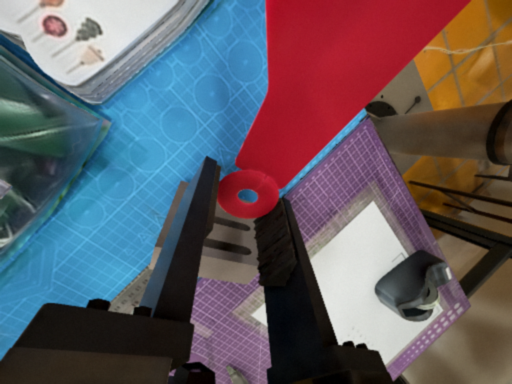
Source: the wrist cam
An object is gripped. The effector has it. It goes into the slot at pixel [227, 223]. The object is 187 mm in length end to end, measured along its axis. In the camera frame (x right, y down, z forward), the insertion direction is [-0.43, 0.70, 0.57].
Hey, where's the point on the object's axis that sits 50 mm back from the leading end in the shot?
(273,153)
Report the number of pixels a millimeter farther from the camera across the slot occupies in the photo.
0.9
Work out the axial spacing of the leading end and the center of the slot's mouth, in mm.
28.0 mm
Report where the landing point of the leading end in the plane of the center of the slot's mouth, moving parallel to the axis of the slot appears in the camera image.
(221,240)
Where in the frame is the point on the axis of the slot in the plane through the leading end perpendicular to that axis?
(241,199)
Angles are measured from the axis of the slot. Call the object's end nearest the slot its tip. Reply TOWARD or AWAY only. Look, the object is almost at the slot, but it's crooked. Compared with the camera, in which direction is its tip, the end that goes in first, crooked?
TOWARD
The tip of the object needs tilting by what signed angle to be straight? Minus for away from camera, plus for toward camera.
-3.1°
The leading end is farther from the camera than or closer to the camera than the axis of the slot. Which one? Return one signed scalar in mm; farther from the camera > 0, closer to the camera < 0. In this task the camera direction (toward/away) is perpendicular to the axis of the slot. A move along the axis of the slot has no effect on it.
-18.1
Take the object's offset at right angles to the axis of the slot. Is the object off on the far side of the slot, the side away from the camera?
No
